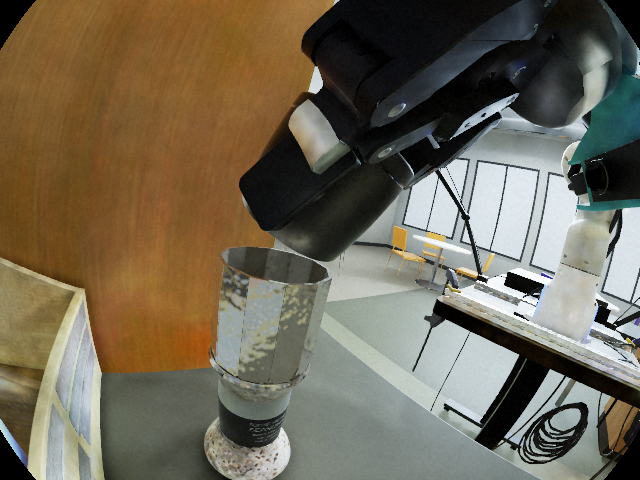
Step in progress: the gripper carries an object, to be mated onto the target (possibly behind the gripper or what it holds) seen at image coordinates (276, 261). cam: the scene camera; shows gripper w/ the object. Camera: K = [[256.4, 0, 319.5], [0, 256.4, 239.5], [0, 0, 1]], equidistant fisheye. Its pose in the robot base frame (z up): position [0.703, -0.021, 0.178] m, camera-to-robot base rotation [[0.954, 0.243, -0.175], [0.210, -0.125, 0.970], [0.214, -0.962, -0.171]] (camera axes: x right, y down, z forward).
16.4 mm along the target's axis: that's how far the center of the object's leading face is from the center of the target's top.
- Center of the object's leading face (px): (290, 223)
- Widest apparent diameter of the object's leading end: 114 px
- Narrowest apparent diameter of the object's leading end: 37 px
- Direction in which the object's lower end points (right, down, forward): [-0.58, 0.76, 0.29]
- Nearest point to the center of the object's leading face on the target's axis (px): (283, 224)
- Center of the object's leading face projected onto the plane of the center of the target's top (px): (283, 258)

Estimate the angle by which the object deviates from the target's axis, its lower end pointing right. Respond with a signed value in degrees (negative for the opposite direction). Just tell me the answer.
-22

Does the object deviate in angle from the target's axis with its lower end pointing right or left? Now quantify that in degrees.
22° left

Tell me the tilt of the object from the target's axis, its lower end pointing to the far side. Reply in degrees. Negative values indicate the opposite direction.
+12

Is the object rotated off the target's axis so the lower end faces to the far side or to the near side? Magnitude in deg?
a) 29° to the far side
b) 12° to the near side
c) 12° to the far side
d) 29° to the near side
c

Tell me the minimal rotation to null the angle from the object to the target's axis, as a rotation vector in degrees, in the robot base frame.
[-4, -25, 0]

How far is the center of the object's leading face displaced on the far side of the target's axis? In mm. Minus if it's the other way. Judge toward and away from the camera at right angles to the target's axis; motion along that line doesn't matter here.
+8

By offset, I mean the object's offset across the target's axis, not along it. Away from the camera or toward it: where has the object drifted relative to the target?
Away from it

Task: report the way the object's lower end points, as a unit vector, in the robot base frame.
[-0.42, 0.07, -0.90]

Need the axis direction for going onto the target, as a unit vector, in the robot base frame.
[0.00, 0.00, -1.00]

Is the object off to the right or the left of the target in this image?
The right

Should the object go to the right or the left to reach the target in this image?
The left
